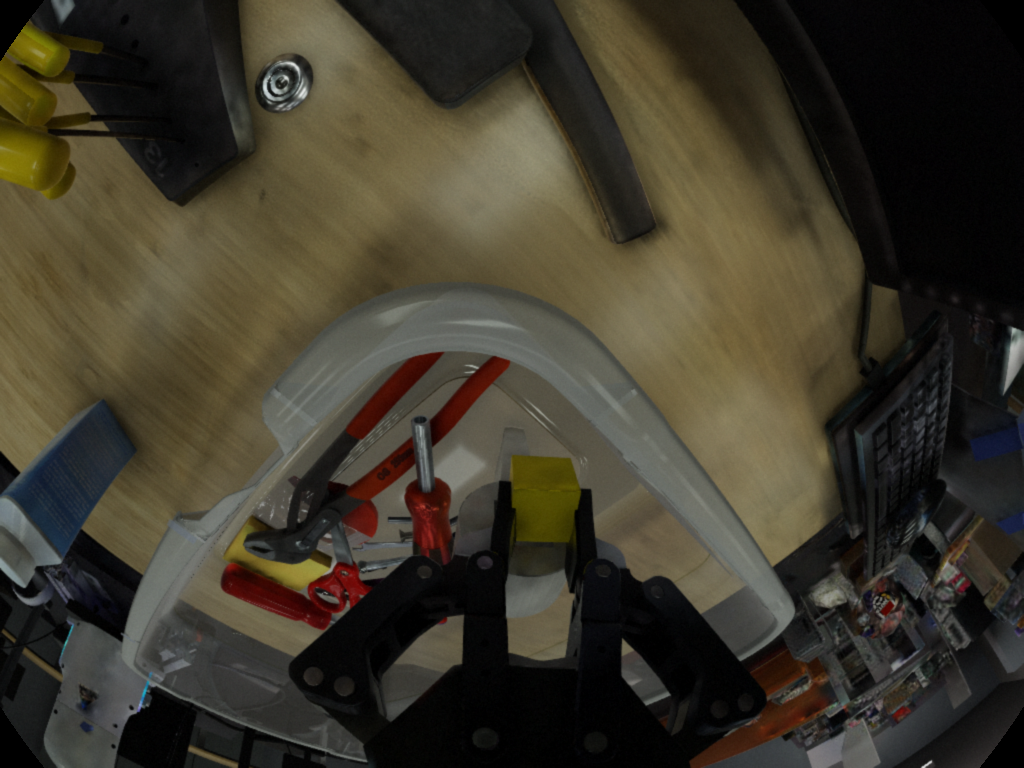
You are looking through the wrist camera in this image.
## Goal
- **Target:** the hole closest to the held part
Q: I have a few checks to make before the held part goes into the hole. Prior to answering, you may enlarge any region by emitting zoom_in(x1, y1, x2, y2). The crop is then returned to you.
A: zoom_in(450, 420, 660, 630)
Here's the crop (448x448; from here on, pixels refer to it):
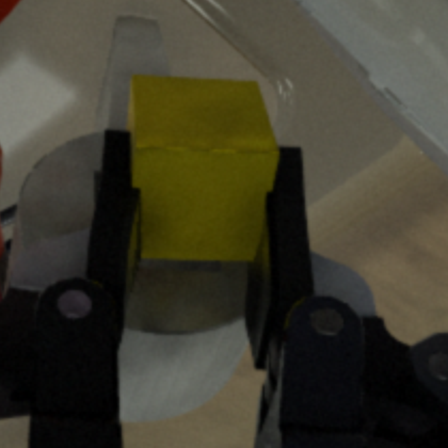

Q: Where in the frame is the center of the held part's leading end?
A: [186, 218]

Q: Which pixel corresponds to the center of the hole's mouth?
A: [155, 220]

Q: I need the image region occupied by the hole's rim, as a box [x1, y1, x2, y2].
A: [94, 170, 221, 272]

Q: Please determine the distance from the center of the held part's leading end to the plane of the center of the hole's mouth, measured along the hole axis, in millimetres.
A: 12.7 mm

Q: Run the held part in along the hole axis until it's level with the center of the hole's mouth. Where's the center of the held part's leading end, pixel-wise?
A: [172, 258]

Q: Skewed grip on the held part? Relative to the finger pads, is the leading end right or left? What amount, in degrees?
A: 0°

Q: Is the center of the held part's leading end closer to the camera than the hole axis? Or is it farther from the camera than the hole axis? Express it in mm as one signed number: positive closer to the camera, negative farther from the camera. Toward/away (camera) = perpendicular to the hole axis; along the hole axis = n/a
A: 9.0

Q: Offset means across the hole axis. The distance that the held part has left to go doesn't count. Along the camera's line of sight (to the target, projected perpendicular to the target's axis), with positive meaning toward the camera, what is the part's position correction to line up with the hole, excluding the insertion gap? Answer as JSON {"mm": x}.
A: {"mm": -9.0}

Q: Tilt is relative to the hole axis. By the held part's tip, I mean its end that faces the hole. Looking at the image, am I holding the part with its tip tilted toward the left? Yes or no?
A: No

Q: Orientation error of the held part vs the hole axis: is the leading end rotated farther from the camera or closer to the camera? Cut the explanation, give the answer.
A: closer

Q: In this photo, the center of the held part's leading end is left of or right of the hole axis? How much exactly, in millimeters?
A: right, 5.8 mm

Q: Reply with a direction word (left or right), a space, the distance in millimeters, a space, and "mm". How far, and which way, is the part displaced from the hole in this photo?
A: right 5.8 mm

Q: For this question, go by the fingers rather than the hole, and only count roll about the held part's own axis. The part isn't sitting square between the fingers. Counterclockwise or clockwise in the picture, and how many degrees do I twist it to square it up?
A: Clockwise, 5°

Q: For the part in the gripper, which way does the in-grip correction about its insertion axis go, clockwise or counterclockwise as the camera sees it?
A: clockwise

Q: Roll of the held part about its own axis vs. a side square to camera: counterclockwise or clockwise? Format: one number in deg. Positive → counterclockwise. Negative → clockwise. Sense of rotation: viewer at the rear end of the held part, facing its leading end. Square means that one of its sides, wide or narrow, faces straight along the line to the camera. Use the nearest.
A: 10

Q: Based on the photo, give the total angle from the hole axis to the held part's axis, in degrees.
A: 11°
